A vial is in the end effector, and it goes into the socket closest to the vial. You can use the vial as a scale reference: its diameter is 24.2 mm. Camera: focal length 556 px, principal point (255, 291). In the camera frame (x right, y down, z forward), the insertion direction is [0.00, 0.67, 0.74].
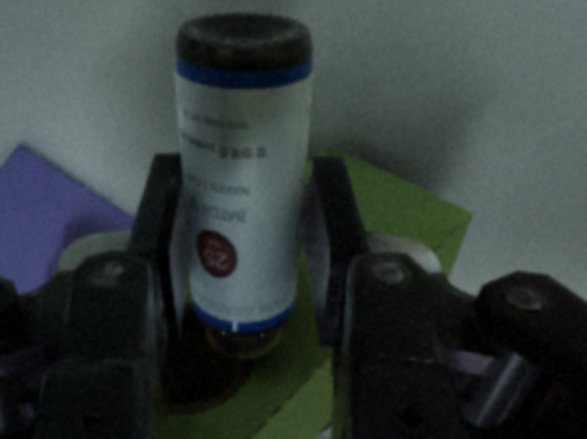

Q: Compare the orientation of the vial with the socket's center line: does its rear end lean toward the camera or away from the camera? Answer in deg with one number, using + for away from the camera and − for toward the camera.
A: 9
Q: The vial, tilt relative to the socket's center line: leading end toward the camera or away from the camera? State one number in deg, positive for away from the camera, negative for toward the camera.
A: -9
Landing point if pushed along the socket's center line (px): (244, 343)
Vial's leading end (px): (243, 331)
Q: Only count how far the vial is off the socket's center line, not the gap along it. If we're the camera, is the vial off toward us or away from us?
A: away from us
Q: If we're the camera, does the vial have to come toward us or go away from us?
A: toward us
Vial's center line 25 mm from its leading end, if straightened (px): (241, 259)
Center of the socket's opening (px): (186, 353)
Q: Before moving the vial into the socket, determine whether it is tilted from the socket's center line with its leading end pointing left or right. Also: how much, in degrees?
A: Left, 2 deg
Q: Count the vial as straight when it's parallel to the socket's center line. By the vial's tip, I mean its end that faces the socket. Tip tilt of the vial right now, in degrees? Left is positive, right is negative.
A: +2°
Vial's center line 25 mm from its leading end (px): (243, 248)
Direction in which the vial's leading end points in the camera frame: [-0.01, 0.78, 0.63]
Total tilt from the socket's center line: 9 deg
